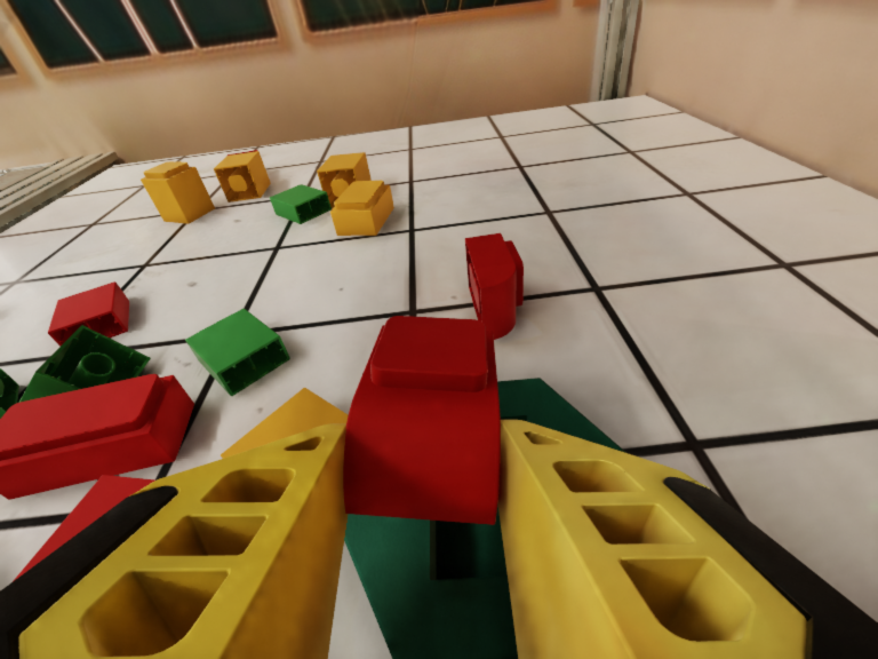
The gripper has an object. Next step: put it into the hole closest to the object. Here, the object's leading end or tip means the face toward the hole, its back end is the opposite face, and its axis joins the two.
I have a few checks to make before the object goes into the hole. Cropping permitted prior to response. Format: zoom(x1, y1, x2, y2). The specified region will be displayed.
zoom(250, 249, 660, 659)
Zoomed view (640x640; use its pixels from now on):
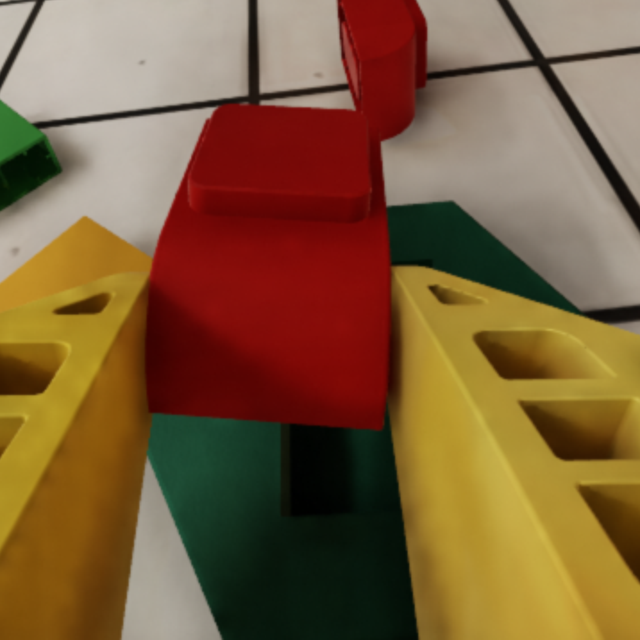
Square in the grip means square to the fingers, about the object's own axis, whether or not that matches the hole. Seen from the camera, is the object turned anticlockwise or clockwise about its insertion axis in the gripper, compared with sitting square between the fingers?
Clockwise
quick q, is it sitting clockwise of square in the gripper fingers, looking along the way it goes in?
yes
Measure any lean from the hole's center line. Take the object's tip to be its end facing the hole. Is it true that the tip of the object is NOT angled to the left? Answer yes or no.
no
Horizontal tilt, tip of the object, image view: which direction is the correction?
Right
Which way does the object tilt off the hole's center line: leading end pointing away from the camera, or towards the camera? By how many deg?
10° towards
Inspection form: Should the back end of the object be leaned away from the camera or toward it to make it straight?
The back end should be leaned 10° toward the camera.
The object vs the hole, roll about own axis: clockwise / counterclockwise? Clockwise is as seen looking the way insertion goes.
Clockwise
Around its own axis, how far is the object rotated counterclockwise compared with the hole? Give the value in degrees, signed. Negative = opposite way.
-4
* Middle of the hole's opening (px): [367, 369]
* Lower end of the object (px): [279, 294]
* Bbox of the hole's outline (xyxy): [280, 258, 487, 517]
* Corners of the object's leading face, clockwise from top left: [210, 204], [371, 213], [383, 430], [144, 412]
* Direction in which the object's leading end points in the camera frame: [-0.02, 0.88, 0.48]
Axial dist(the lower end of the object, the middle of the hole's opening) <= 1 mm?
No
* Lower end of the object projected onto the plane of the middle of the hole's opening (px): [296, 375]
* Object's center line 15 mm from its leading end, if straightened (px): [266, 233]
